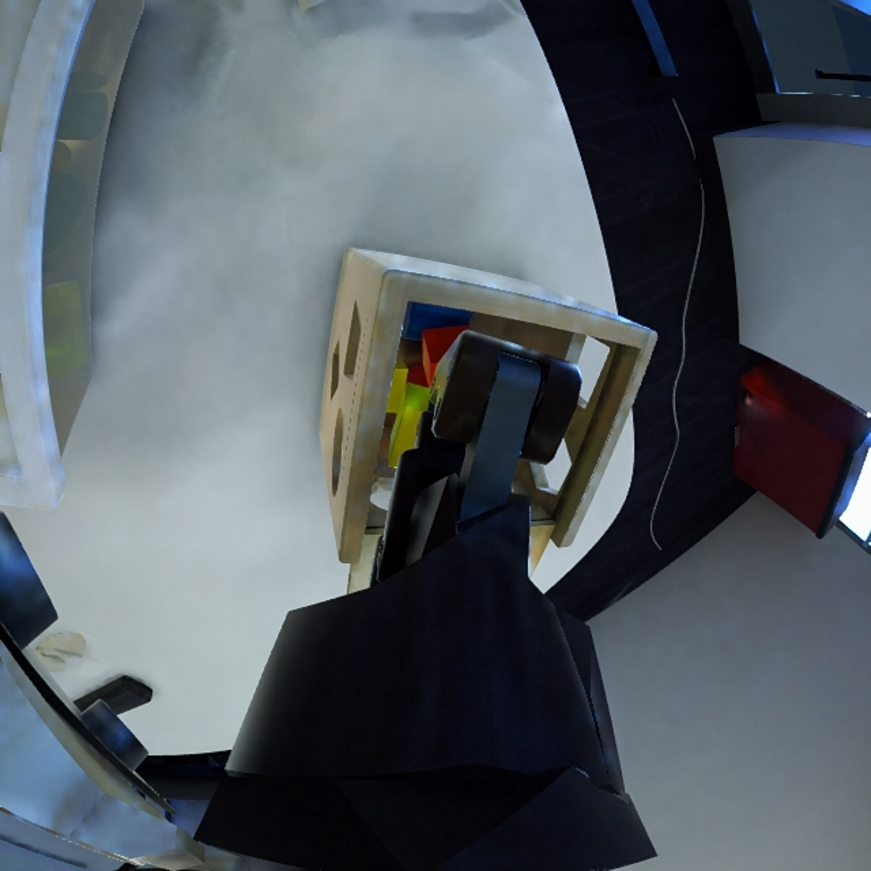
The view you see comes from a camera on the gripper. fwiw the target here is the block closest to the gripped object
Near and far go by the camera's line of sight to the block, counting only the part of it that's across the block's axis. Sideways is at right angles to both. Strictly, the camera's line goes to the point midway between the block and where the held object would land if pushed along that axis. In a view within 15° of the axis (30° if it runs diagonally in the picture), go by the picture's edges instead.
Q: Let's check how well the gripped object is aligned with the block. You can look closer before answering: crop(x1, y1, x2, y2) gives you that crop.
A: crop(330, 300, 490, 460)
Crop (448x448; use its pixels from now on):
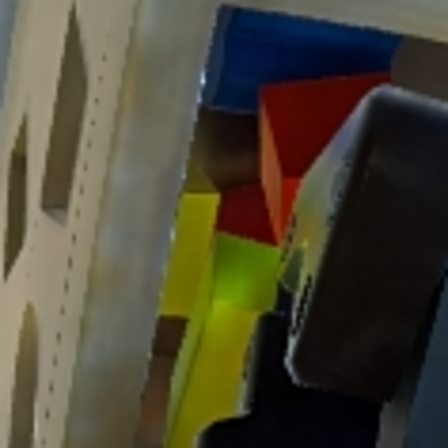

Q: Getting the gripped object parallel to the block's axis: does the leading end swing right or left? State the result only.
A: Left

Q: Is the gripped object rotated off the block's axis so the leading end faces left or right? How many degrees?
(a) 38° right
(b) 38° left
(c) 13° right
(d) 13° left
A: c

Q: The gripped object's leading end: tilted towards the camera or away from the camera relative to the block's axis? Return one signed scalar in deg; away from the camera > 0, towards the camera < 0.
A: 8

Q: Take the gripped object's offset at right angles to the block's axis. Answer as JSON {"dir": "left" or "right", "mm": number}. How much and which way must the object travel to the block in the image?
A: {"dir": "left", "mm": 14.8}

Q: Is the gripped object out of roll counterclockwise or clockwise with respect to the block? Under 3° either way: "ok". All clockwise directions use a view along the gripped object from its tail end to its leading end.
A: Clockwise

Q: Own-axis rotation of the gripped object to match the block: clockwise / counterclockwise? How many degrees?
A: Counterclockwise, 5°
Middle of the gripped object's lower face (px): (274, 328)
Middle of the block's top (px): (142, 252)
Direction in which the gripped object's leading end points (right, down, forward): [-0.04, -0.46, 0.89]
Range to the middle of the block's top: 24.9 cm
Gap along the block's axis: 46.8 mm
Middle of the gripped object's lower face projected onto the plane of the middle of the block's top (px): (211, 231)
